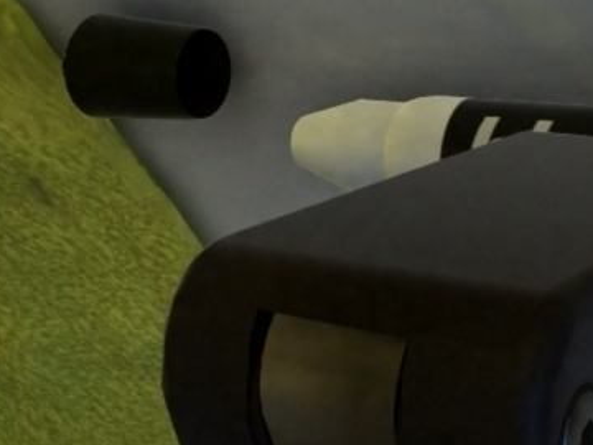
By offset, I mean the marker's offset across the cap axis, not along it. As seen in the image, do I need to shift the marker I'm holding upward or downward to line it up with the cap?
upward
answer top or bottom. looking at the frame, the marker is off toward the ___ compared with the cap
bottom
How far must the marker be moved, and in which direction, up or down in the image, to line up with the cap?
9.2 mm up
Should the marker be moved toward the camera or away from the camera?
toward the camera
